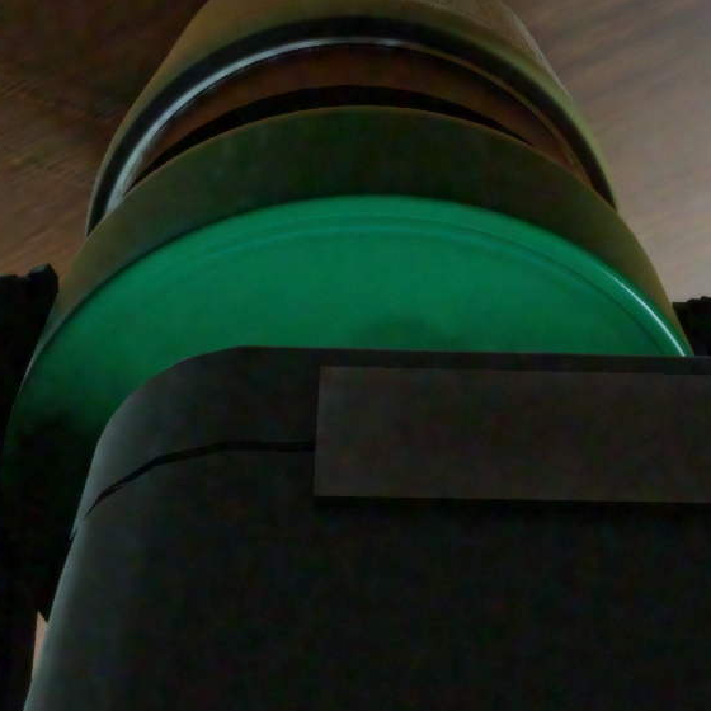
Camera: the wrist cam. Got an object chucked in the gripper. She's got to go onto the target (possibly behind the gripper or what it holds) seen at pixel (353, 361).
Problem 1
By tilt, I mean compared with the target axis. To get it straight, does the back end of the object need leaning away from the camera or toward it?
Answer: Toward the camera
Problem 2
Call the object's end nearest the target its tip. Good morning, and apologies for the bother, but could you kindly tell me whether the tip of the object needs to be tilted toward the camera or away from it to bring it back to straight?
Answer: Away
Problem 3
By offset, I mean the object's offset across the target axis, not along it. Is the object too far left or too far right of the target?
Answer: right
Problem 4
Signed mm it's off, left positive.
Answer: -0.9 mm
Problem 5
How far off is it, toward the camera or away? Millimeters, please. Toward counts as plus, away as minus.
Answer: -3.4 mm
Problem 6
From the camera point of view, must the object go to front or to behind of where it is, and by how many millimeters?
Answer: To front, 3.4 mm
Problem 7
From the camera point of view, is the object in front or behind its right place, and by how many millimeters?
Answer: Behind, 3.4 mm
